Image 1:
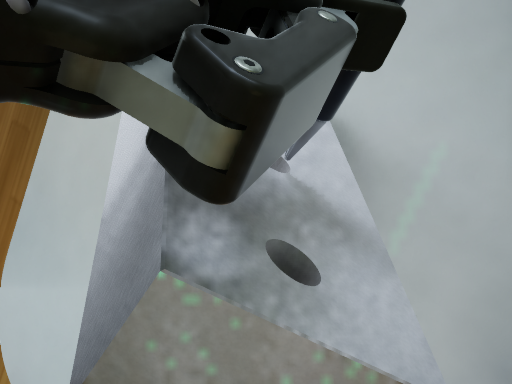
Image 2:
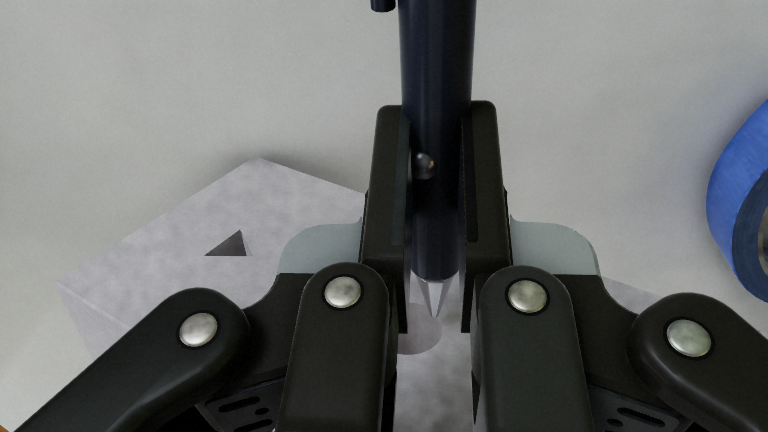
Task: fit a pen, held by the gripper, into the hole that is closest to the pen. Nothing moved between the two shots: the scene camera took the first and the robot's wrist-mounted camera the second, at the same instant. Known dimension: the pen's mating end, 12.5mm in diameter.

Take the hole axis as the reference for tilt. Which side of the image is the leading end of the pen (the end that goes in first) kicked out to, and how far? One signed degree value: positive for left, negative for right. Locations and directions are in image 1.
-5°

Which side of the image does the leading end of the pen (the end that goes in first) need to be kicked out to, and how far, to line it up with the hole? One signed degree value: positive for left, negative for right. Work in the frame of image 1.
5°

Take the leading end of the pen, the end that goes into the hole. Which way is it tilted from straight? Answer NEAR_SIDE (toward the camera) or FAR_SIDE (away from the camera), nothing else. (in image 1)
FAR_SIDE

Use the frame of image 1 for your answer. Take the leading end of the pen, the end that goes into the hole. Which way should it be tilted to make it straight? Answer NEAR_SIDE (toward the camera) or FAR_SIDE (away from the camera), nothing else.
NEAR_SIDE

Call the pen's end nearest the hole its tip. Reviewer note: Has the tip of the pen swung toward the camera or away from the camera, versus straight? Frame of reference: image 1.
The tip has swung 6° away from the camera.

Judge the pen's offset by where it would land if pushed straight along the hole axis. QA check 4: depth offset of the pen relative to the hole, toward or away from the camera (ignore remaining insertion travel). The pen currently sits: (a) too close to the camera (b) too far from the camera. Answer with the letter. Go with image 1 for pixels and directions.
a

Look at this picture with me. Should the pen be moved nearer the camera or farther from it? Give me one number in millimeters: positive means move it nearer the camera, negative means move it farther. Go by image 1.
-4.0 mm

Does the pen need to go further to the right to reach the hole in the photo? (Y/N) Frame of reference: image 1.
N

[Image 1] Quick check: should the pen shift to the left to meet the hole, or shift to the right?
It should shift to the left.
